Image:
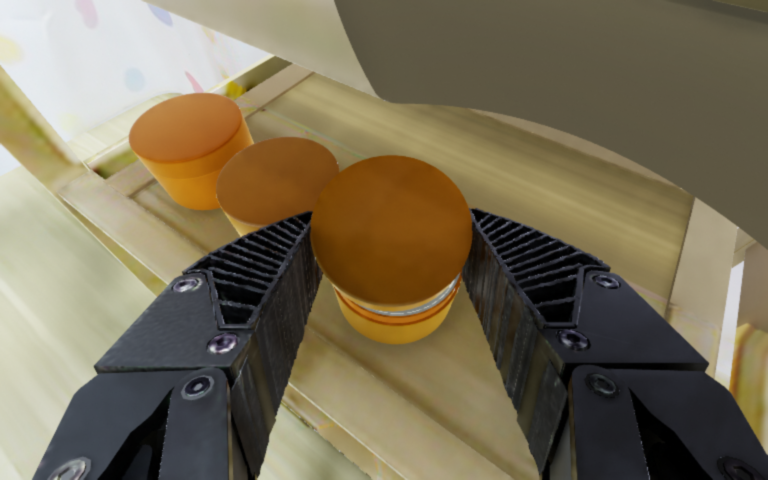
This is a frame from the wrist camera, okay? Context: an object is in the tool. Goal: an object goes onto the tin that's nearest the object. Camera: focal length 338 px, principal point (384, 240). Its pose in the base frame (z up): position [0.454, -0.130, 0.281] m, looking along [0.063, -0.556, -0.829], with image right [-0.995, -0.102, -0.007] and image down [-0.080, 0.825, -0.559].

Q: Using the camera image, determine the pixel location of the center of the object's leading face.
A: (390, 236)
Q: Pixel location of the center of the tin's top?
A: (396, 253)
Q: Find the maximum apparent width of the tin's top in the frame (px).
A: 134
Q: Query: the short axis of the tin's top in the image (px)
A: 114
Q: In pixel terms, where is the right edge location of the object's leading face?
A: (465, 238)
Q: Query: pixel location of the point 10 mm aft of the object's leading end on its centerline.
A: (390, 225)
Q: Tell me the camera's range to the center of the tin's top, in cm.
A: 12.7 cm
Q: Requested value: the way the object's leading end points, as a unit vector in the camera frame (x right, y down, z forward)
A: [0.02, 0.33, 0.94]
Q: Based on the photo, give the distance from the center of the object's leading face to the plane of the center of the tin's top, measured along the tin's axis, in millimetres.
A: 11.1
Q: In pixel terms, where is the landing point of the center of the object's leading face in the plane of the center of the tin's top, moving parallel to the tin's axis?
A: (390, 253)
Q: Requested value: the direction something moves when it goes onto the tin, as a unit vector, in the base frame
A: [0.00, 0.00, -1.00]
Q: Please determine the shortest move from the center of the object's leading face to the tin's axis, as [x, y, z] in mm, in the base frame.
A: [-2.1, -0.2, 0.0]
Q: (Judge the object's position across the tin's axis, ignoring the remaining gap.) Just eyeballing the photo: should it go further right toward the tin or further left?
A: It should go further right.
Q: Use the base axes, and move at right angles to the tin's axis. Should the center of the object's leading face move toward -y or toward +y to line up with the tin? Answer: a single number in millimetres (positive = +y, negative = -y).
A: -0.2
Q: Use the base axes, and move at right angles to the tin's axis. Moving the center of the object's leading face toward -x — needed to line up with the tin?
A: yes
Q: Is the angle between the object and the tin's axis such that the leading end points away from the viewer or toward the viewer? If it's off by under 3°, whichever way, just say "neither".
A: away
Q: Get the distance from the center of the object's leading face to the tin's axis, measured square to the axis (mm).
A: 2.1
